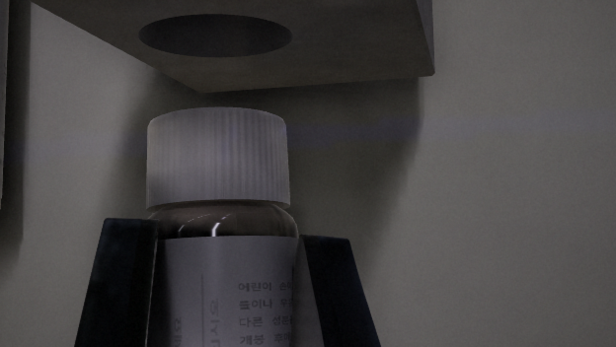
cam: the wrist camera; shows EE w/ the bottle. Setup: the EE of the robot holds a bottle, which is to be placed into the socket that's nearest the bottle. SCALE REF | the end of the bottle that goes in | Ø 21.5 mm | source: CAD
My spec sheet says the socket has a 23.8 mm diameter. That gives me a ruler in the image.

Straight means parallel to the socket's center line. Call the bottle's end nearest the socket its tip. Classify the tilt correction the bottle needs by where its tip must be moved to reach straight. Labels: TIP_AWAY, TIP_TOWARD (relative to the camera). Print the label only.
TIP_TOWARD
